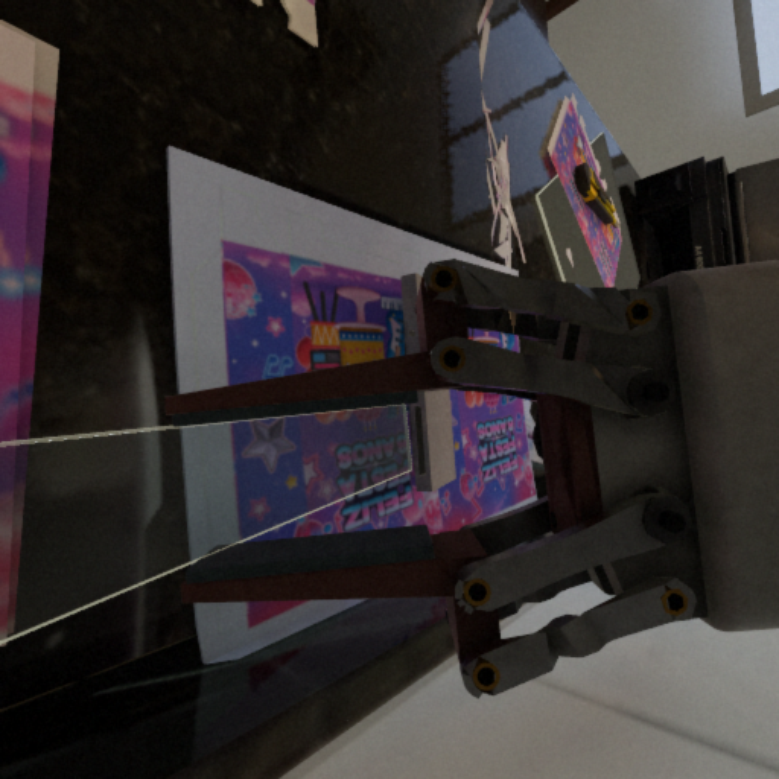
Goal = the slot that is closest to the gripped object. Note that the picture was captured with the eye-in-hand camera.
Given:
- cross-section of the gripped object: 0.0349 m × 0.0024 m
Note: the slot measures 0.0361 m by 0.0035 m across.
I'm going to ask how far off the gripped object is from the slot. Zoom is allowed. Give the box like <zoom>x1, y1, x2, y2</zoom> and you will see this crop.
<zoom>240, 340, 440, 540</zoom>
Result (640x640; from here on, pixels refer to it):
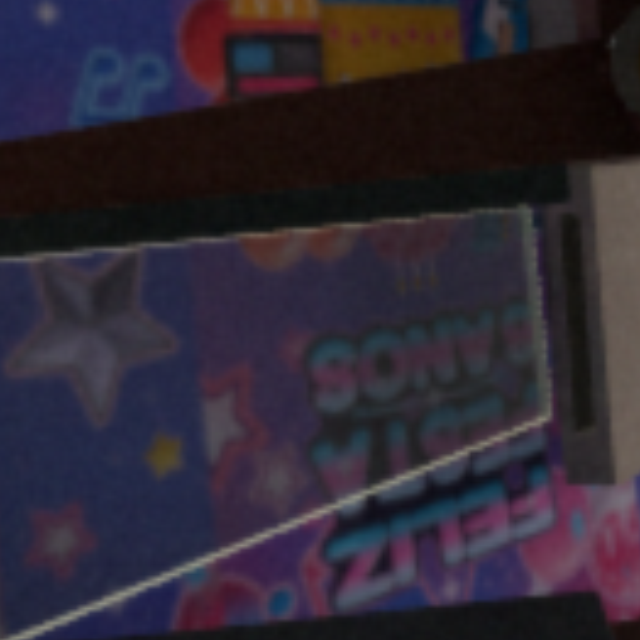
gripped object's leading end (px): (537, 310)
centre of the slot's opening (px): (577, 323)
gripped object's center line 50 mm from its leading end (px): (371, 352)
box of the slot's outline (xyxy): [559, 214, 593, 432]
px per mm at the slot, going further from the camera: 5.6
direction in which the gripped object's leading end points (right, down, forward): [0.46, -0.02, 0.89]
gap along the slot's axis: 6 mm
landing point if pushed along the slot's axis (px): (552, 306)
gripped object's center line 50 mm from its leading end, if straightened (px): (374, 346)
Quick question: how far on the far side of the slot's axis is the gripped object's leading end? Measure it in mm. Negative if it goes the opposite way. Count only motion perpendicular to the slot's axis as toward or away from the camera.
4
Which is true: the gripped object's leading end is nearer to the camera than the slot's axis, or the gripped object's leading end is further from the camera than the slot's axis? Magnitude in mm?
further, 4 mm
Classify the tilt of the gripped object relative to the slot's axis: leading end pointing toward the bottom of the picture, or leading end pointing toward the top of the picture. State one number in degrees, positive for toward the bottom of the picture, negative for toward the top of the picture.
-0.6
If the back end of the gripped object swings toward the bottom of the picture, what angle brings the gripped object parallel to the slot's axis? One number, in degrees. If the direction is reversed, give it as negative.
-0.6
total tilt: 1.0°
